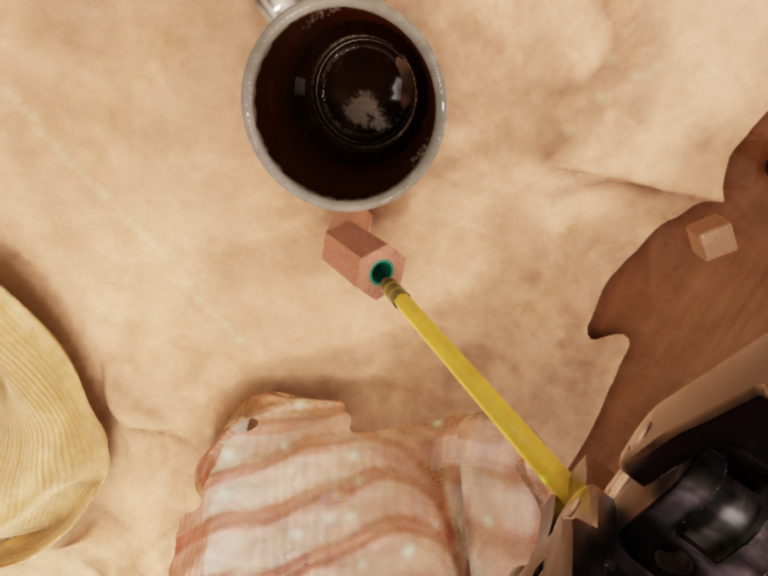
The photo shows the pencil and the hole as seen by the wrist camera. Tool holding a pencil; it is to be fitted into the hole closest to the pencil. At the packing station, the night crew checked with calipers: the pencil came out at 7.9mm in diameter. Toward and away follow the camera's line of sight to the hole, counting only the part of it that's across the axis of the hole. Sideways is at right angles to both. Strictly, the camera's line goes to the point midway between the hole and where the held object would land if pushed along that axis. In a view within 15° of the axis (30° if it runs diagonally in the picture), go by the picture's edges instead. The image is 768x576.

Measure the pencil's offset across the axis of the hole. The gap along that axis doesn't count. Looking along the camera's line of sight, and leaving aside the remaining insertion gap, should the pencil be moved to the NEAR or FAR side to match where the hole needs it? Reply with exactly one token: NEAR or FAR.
FAR
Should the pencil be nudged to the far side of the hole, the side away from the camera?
Yes
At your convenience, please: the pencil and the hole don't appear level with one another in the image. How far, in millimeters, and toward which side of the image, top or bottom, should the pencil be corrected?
Toward the top, 2.3 mm
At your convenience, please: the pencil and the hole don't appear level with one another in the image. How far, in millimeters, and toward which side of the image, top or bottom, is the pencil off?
Toward the bottom, 2.3 mm
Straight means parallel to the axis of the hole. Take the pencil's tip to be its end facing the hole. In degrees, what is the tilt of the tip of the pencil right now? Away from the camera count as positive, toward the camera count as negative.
+6°
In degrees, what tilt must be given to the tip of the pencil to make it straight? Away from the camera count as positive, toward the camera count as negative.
-6°
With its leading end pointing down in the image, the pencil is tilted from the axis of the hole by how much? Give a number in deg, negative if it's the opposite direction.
-7
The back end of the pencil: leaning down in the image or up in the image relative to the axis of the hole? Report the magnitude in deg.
7° down
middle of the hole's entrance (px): (381, 272)
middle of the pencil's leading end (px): (386, 282)
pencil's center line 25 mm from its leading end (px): (409, 308)
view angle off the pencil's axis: 34°
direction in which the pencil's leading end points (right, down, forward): [-0.36, -0.43, 0.83]
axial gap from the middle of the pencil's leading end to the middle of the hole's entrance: 9.8 mm
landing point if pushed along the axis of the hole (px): (375, 274)
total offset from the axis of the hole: 3.2 mm
